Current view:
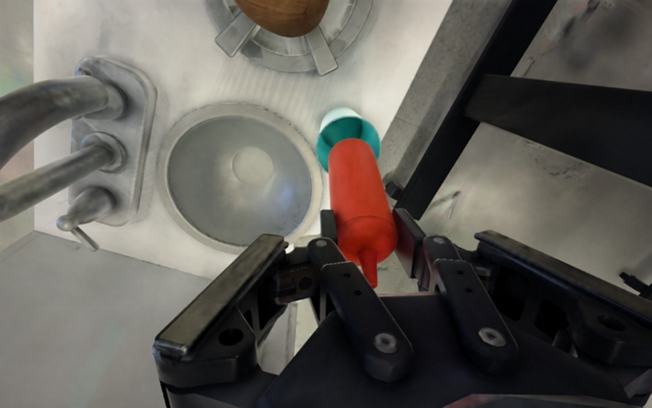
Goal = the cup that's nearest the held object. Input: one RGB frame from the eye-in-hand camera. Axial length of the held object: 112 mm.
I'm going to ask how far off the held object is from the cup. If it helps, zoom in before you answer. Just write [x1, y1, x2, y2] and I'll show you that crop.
[220, 70, 460, 310]
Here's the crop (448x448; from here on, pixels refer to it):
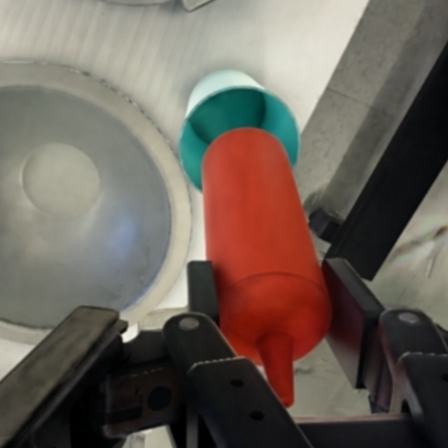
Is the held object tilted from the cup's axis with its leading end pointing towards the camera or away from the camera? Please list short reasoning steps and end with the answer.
If it were straight, the held object would be seen about 19° from end-on
It's seen about 31° from end-on
Its back end leans 31 - 19 = 12° away from the camera, so its leading end points towards the camera
=> towards
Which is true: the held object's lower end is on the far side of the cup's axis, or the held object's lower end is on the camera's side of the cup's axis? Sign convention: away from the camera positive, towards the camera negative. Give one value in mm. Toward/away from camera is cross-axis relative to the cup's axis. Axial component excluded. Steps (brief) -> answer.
Leading end at (244, 165), cup at (239, 148)
Gap along the axis ≈ 3.5 mm
Pushed straight in, it lands at (243, 162)
Its miss has a component of 14.7 px away from the camera
Scale that way ≈ 2.4 px/mm
Offset = 14.7 / 2.4 = 6.1 mm
=> 6.1
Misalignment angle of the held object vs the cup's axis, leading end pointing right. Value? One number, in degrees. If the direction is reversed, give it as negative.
5
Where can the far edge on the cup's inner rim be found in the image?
(257, 199)
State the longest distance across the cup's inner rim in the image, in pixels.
119 px
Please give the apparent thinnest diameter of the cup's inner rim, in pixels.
112 px
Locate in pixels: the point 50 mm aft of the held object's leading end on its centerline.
(257, 244)
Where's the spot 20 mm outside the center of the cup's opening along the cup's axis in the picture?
(245, 164)
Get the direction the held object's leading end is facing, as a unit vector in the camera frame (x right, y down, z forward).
[-0.02, -0.63, 0.77]
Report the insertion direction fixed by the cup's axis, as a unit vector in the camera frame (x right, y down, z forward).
[-0.03, -0.45, 0.89]
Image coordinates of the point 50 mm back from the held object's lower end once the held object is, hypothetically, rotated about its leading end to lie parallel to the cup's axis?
(261, 215)
